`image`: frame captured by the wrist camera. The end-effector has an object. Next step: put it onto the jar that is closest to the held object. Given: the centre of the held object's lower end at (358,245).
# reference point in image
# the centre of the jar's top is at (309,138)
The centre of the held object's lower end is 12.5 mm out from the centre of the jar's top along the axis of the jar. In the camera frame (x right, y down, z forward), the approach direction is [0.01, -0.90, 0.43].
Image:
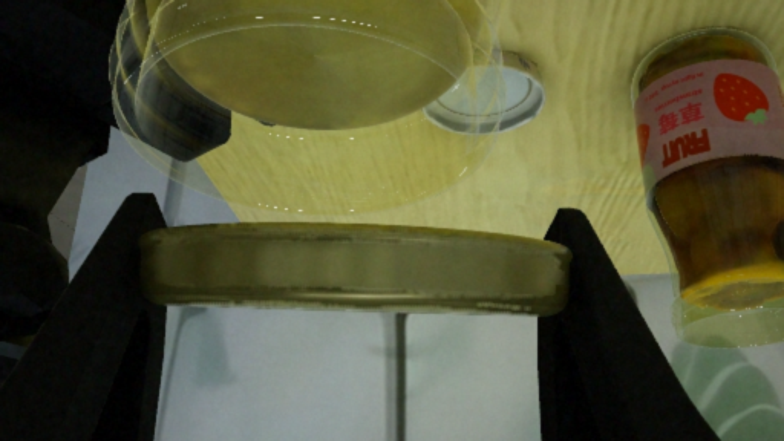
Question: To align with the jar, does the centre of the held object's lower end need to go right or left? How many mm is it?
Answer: Left, 7.1 mm
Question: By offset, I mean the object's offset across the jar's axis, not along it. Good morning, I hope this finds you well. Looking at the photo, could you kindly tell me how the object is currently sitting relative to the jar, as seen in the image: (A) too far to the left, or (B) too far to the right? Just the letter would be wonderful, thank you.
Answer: B
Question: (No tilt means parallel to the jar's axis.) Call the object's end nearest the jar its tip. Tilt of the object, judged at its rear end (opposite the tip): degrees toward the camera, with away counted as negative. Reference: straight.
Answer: -19°
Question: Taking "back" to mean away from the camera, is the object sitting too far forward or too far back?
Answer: too far back
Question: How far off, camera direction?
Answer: 6.3 mm too far from the camera.
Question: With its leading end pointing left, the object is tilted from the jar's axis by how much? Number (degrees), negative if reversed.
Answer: 0
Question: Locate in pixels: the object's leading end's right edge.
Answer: (563,253)
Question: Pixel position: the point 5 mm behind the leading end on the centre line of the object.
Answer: (356,283)
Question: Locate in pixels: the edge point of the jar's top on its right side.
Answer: (497,148)
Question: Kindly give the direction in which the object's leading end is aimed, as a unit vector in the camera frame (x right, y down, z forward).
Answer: [0.03, -0.99, 0.12]
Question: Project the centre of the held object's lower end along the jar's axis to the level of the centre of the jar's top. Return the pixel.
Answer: (360,164)
